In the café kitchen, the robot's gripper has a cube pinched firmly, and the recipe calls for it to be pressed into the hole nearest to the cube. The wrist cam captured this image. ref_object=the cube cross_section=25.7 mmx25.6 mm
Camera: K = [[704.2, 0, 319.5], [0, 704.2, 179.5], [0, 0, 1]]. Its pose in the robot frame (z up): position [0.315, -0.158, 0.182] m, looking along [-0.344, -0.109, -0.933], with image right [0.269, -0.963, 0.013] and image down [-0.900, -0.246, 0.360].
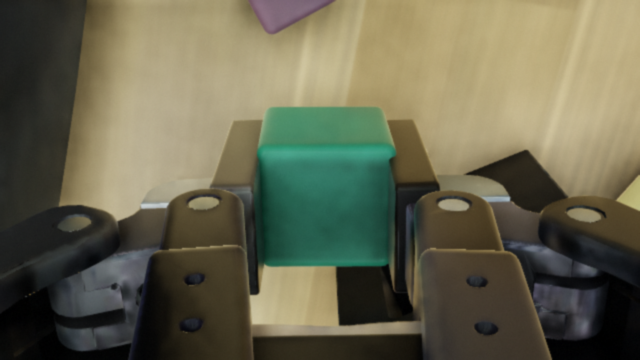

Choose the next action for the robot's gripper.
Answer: Tilt the cube's back end 23.2 degrees left and 5.4 degrees away from the camera, pivoting on its leading end. Shift the cube 20.6 mm right and 2.5 mm away from the camera. Then guide it straight in.

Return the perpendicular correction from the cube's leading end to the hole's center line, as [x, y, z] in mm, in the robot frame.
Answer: [12.8, -15.7, -4.5]

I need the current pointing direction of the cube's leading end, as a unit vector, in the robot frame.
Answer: [-0.96, -0.27, -0.05]

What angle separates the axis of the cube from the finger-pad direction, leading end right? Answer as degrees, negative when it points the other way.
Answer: -1.0

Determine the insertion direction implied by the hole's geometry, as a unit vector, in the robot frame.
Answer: [-0.77, -0.63, 0.00]

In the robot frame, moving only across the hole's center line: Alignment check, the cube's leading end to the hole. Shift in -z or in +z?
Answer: -z
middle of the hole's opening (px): (441, 265)
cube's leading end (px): (325, 238)
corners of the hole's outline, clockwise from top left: (377, 258), (486, 216), (517, 272), (389, 321)
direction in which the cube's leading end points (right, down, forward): [0.00, 0.91, 0.40]
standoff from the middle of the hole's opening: 18.5 mm
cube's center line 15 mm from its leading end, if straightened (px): (295, 178)
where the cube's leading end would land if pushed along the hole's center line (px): (358, 308)
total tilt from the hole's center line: 23.8 degrees
